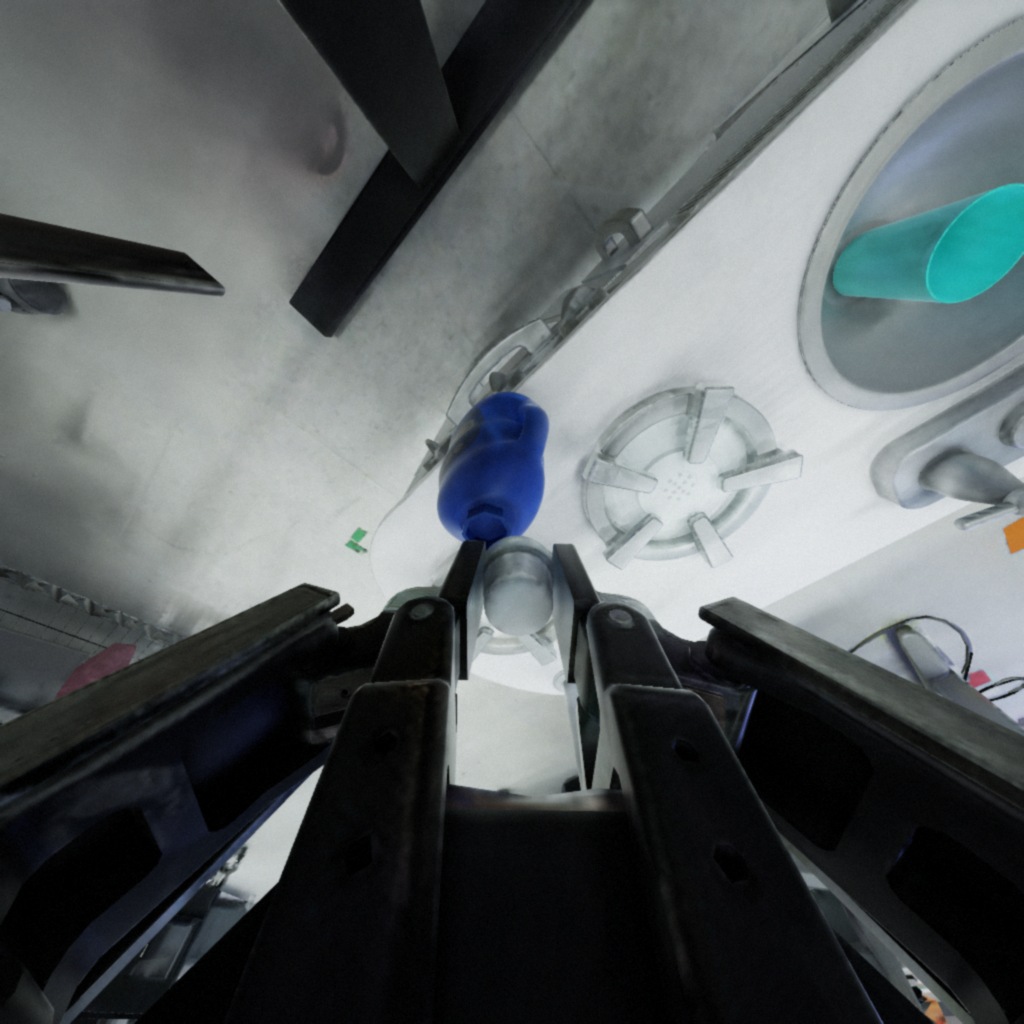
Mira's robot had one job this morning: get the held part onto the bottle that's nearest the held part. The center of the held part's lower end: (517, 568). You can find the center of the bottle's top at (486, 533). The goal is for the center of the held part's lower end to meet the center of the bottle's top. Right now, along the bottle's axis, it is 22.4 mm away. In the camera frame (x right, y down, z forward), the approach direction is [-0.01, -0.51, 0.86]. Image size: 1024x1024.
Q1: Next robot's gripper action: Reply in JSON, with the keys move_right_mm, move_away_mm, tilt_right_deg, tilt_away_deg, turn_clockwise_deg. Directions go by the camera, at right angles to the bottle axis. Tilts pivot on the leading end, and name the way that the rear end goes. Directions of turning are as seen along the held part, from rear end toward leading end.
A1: {"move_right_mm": -11.6, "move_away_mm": 1.1, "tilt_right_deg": 1, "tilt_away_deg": 14, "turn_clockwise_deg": 0}
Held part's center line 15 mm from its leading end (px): (518, 591)
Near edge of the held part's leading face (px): (518, 534)
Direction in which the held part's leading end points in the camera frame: [0.00, -0.29, 0.96]
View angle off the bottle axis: 35 deg
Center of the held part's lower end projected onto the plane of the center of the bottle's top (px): (515, 531)
